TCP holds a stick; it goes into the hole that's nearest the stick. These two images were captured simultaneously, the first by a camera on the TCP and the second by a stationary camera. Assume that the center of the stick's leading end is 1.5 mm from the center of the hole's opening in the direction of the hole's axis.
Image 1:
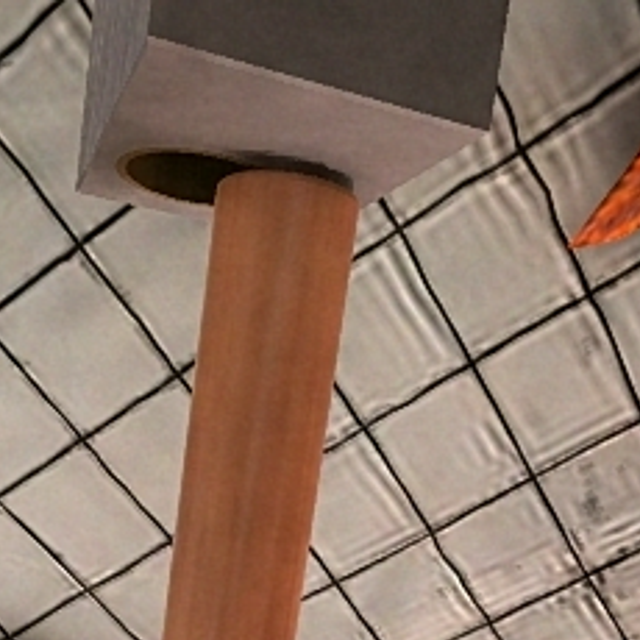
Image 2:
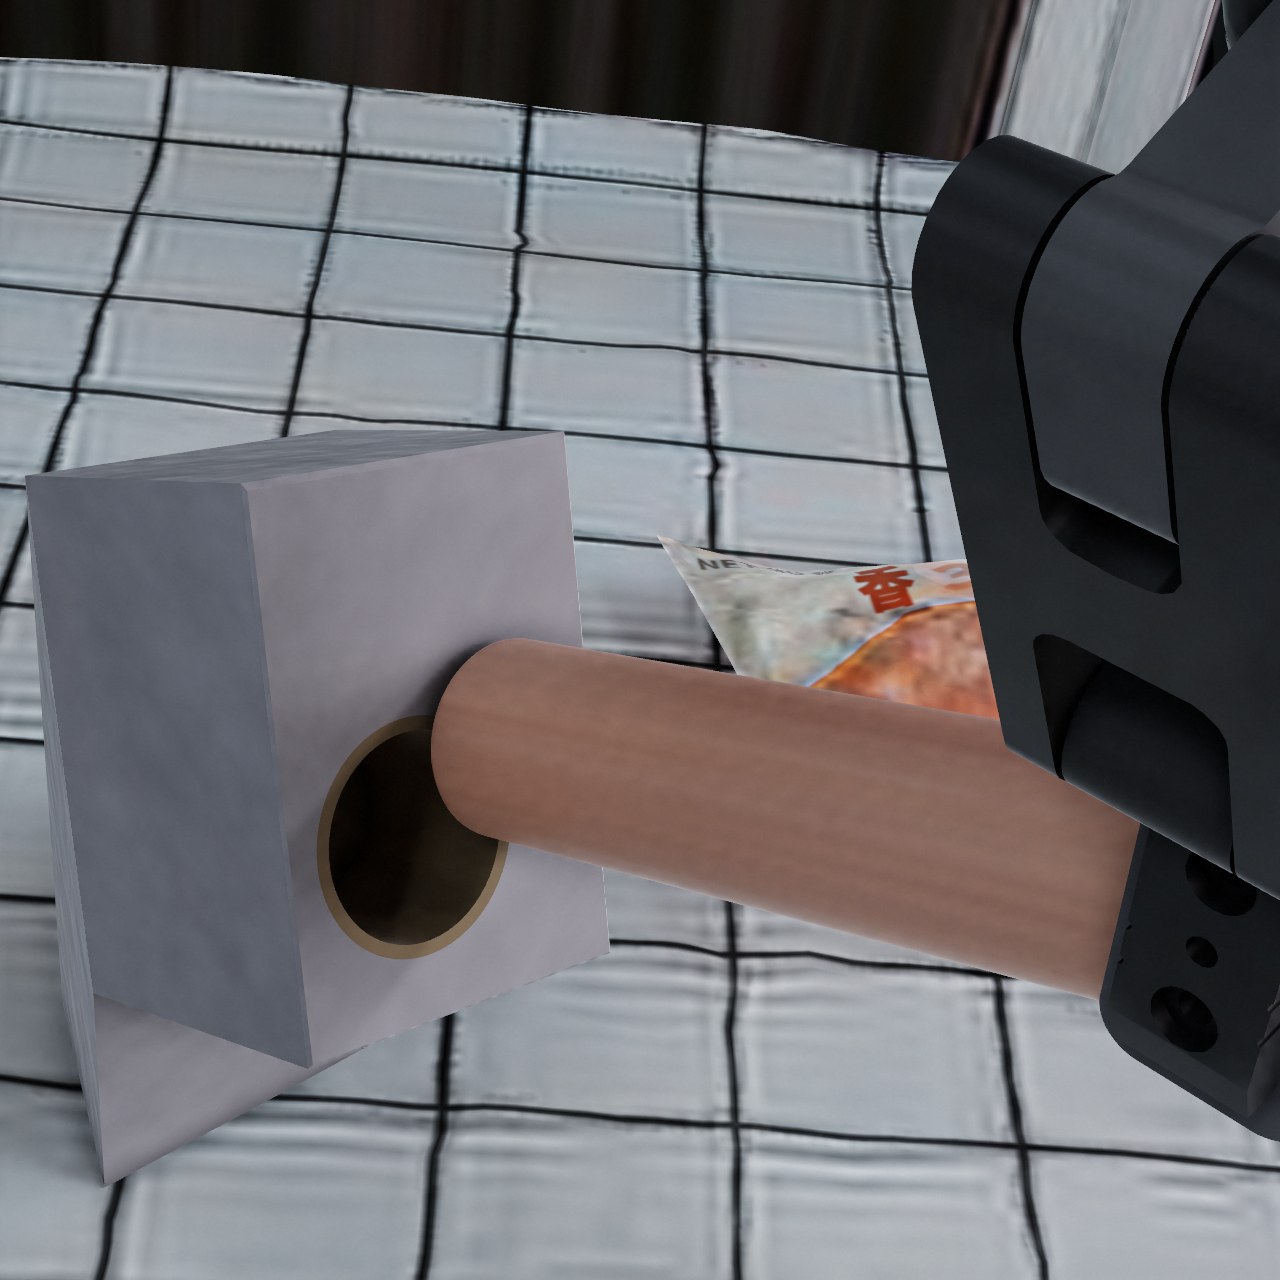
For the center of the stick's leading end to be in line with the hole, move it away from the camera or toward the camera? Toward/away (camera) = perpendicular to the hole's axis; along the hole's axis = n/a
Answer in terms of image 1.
Away

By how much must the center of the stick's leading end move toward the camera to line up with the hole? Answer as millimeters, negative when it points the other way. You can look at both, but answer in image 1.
-5.9

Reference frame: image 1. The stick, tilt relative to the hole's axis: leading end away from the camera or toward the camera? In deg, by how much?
Toward, 2.7°

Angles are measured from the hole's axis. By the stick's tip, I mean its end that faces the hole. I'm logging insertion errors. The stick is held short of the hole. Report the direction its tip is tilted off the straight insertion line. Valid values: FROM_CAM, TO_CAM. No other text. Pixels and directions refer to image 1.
TO_CAM

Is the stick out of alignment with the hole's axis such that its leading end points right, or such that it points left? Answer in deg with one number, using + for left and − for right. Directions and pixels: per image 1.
-0.3

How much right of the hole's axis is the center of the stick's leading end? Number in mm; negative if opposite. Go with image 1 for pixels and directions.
16.7

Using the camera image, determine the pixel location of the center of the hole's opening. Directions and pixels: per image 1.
(199, 180)

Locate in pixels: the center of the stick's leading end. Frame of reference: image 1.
(289, 191)

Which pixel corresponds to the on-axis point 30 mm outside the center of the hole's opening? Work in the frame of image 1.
(179, 344)

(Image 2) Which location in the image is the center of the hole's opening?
(417, 837)

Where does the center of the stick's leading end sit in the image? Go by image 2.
(503, 736)

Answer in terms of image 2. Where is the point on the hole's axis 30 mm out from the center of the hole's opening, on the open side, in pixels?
(576, 871)

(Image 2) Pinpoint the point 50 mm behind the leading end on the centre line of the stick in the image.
(792, 799)

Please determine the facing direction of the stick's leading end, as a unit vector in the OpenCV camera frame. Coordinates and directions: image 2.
[-0.70, -0.11, 0.70]

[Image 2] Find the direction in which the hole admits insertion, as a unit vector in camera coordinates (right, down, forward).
[-0.70, -0.07, 0.71]

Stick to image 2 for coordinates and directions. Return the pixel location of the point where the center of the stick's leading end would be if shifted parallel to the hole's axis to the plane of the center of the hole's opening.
(495, 735)

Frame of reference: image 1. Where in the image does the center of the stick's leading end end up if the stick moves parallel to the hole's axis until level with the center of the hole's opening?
(290, 182)

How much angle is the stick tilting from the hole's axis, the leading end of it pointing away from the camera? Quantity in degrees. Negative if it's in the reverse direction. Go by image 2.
-1.4
